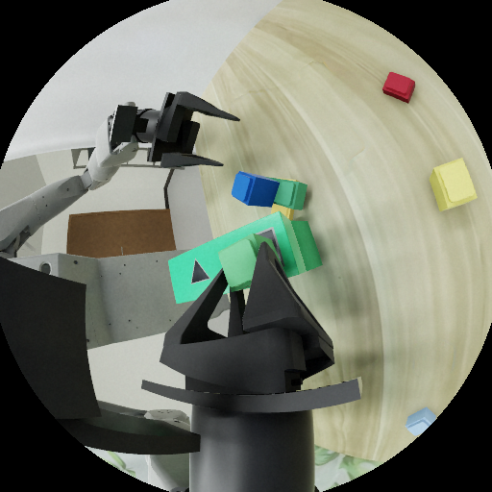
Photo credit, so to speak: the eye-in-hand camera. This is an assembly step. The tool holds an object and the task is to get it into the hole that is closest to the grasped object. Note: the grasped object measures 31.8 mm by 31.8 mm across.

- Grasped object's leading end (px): (262, 263)
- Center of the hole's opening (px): (260, 252)
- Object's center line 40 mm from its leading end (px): (240, 263)
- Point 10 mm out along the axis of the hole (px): (255, 252)
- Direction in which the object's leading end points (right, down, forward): [0.46, 0.08, 0.88]
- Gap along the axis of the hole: 1.5 mm
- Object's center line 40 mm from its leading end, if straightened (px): (240, 263)
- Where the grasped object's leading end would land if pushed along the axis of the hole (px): (263, 263)

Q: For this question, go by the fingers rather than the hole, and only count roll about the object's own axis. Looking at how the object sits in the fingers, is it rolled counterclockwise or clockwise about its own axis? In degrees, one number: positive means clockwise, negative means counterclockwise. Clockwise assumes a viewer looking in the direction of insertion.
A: 0

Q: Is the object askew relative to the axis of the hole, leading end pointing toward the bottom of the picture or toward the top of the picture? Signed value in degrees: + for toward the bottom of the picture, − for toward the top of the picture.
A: 0

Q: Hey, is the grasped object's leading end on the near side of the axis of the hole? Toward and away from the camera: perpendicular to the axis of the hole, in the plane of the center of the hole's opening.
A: Yes

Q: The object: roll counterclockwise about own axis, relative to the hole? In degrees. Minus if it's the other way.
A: 7

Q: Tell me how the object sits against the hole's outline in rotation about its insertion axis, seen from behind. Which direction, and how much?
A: Counterclockwise, 7 degrees

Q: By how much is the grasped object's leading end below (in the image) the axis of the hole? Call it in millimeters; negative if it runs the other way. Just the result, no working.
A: 9.5

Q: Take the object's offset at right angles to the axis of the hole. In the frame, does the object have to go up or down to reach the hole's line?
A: It has to go up in the frame.
